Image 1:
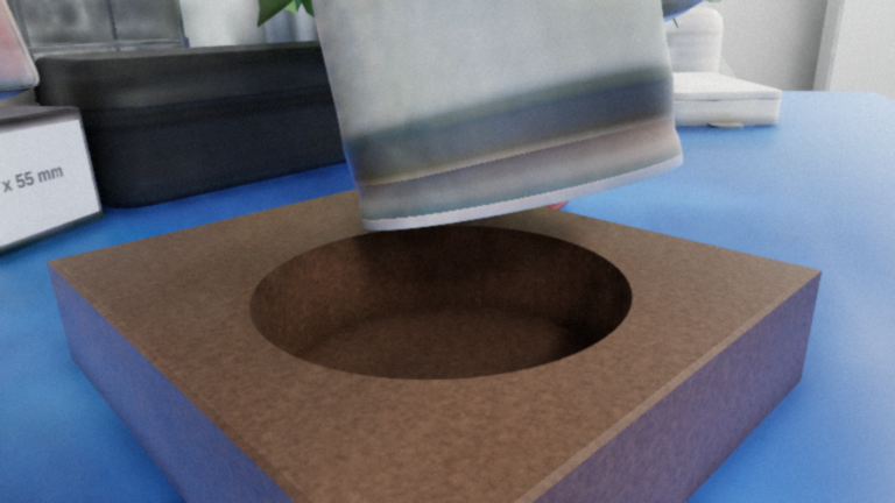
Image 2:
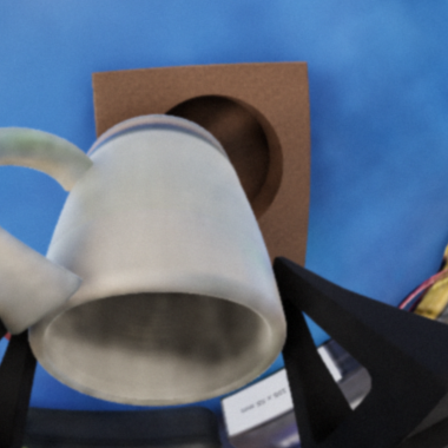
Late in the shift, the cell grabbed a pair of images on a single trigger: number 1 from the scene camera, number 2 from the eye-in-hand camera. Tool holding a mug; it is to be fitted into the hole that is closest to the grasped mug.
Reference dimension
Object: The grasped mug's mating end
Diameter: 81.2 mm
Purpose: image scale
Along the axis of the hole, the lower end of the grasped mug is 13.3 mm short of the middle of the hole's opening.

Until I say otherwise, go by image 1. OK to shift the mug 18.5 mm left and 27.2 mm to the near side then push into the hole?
Not yet. Tilt the mug's back end 11 deg right and 10 deg to the near side, pivoting on its leading end. Then make that move, and push it straight in.
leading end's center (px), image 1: [517, 191]
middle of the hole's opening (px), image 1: [440, 281]
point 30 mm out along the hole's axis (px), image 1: [436, 148]
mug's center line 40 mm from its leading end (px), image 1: [486, 32]
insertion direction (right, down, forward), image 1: [0.03, 0.94, 0.34]
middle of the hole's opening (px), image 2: [214, 169]
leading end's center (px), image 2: [156, 188]
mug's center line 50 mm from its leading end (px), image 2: [159, 251]
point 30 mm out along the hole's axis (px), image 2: [224, 181]
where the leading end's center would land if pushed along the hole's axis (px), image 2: [156, 182]
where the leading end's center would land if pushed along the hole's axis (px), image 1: [516, 240]
